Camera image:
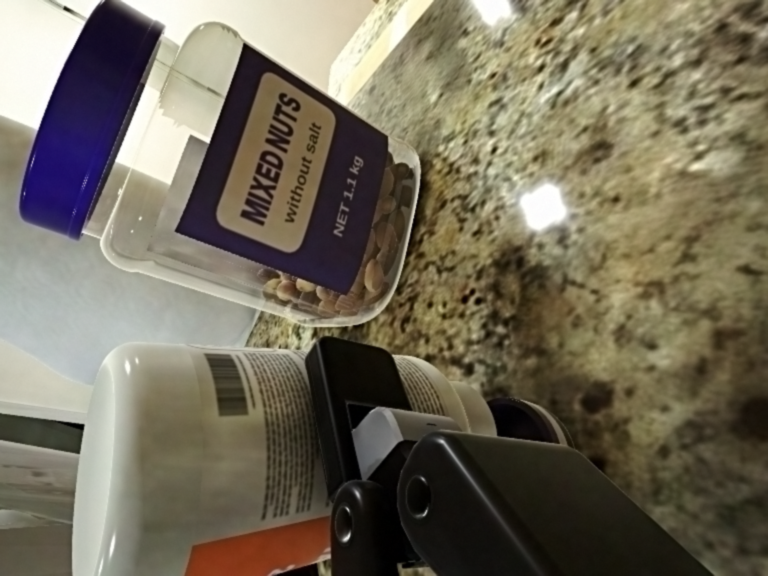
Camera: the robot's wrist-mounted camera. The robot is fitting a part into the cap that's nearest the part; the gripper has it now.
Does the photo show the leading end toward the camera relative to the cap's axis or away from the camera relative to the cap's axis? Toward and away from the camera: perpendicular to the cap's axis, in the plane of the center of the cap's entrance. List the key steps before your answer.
Leading end at (454, 433), cap at (500, 456)
Gap along the axis ≈ 13.9 mm
Pushed straight in, it lands at (481, 438)
Its miss has a component of 20.5 px away from the camera
Scale that way ≈ 2.34 px/mm
Offset = 20.5 / 2.34 = 8.8 mm
So: Away
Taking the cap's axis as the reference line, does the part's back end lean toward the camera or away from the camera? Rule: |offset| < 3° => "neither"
neither
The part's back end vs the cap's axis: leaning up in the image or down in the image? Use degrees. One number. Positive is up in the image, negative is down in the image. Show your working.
Leading end at (454, 433)
50 mm back along its center line: (328, 447)
If it were straight, that would be at (329, 408)
The difference has a component of 38.0 px down in the image
At about 3.89 px/mm, that's 38.0 / 3.89 = 9.8 mm
Its back end leans asin(9.8 / 50) = 11° that way, so its leading end points up in the image
So: -11
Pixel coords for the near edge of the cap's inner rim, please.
(548, 466)
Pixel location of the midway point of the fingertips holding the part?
(300, 412)
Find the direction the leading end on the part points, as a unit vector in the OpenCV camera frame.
[0.77, 0.13, 0.62]
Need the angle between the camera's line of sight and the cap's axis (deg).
38
